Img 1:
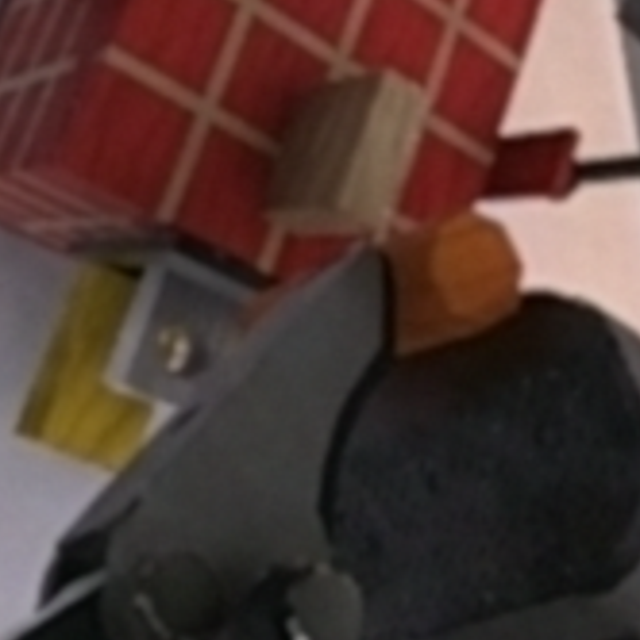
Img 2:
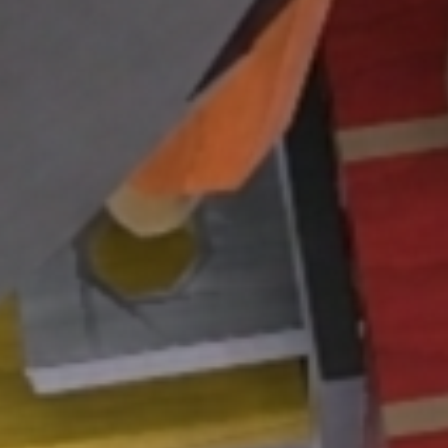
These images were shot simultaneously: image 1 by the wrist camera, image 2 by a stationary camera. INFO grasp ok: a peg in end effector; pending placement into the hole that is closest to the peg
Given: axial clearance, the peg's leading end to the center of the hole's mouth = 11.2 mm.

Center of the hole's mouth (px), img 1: (185, 350)
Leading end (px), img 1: (232, 353)
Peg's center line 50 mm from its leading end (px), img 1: (432, 282)
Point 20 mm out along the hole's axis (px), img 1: (254, 358)
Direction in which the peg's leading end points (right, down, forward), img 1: [-0.52, 0.22, 0.83]
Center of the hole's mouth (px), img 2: (140, 239)
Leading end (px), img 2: (144, 213)
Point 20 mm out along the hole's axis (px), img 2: (120, 148)
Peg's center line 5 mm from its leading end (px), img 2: (153, 178)
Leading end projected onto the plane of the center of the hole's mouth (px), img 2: (154, 260)
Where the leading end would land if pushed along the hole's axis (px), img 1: (195, 349)

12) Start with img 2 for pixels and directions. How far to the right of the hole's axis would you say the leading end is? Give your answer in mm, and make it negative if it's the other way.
1

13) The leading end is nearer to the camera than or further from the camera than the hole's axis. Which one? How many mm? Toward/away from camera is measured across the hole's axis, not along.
Nearer, 2 mm

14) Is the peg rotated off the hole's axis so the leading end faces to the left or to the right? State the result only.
Left

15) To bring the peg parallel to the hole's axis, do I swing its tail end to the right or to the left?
Left

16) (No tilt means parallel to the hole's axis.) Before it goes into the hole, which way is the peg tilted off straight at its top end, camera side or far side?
Far side

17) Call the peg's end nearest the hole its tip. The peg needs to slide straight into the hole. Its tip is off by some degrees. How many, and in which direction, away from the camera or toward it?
7 degrees, toward the camera.
